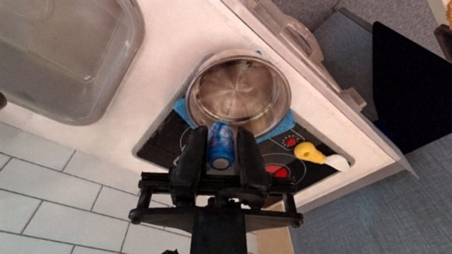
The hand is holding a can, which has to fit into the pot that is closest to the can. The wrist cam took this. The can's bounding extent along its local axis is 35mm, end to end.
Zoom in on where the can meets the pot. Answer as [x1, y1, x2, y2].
[90, 0, 340, 250]
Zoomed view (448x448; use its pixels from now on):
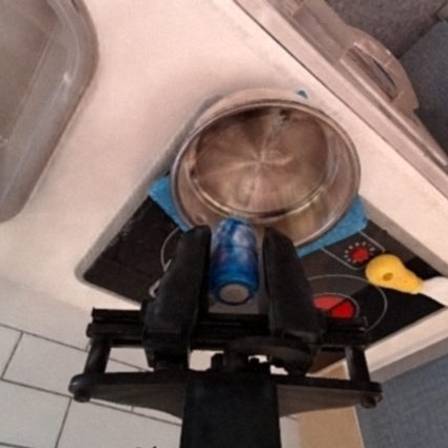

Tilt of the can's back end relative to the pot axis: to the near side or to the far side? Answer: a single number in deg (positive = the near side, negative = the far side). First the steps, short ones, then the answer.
If it were straight, the can would be seen about 44° from end-on
It's seen about 45° from end-on
Its back end leans 45 - 44 = 1° to the far side, so its leading end points to the near side
Final answer: -1

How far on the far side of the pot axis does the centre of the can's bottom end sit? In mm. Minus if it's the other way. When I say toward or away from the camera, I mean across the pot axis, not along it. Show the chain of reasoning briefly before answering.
Leading end at [234, 234], pot at [264, 190]
Gap along the axis ≈ 26.2 mm
Pushed straight in, it lands at [234, 200]
Its miss has a component of 7.8 px to the far side
Scale that way ≈ 1.51 px/mm
Offset = 7.8 / 1.51 = 5.2 mm
Final answer: 5.2

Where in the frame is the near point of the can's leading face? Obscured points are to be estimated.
[232, 217]

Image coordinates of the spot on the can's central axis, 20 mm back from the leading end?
[234, 266]

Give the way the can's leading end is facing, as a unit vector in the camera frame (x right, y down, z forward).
[-0.01, -0.69, 0.72]

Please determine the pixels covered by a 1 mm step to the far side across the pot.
1.5
